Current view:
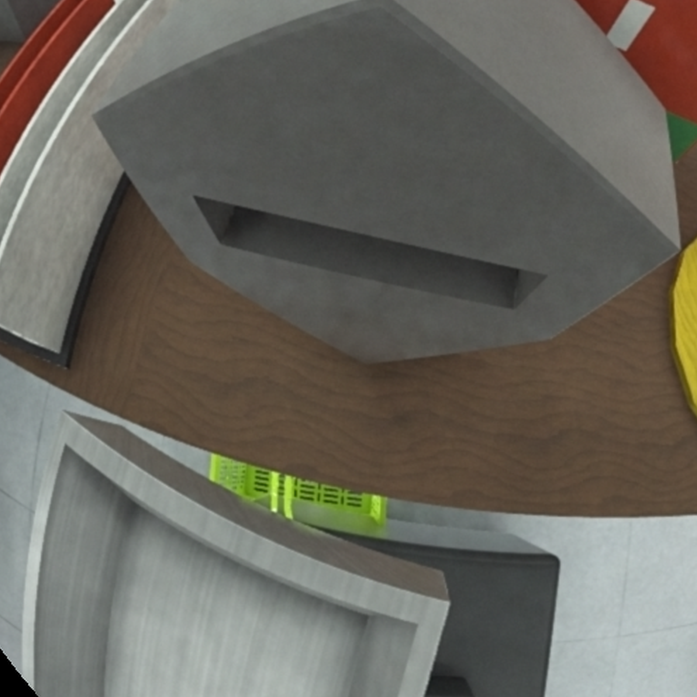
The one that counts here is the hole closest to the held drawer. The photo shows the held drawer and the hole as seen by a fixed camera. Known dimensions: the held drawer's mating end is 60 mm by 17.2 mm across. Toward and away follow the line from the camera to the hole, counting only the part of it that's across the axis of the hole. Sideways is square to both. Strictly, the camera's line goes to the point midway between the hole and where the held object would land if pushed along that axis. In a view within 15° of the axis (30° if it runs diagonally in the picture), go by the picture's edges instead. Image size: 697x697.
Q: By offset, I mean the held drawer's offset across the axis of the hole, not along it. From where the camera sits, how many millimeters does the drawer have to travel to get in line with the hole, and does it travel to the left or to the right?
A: 11.4 mm, to the right
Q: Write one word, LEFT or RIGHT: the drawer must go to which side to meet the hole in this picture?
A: RIGHT
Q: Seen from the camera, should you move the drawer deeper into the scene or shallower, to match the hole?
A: Deeper
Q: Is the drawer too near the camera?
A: Yes
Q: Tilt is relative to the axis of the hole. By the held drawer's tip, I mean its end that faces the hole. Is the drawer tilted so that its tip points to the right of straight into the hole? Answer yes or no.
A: yes
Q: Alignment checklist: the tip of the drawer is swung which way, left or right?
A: right
